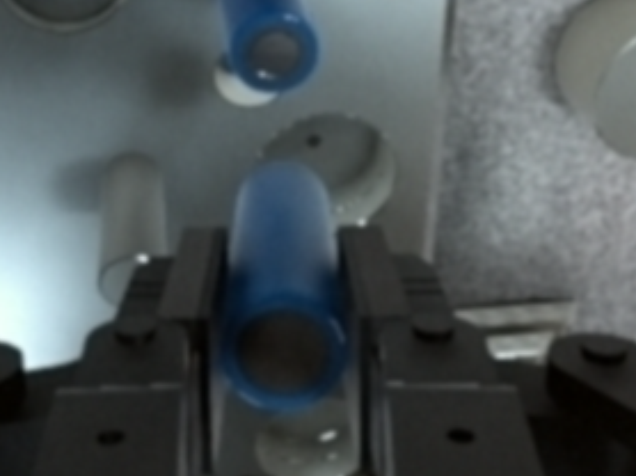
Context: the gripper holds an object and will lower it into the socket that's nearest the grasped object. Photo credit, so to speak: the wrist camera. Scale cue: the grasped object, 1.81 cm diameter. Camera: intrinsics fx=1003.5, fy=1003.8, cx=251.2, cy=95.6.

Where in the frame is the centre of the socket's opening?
(251, 74)
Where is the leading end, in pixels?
(282, 203)
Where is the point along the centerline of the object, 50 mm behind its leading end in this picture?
(283, 311)
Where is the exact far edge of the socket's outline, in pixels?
(258, 105)
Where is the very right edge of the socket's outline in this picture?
(287, 65)
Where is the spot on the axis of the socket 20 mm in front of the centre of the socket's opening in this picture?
(260, 113)
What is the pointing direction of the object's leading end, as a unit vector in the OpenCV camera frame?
[0.03, -0.22, 0.97]
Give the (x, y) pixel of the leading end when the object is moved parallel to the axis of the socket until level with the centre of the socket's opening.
(250, 71)
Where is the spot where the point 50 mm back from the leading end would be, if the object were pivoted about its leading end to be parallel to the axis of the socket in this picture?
(326, 385)
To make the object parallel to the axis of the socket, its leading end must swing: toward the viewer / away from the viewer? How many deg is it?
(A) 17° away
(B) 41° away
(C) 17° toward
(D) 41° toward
C
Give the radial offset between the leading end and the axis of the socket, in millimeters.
0.9 mm
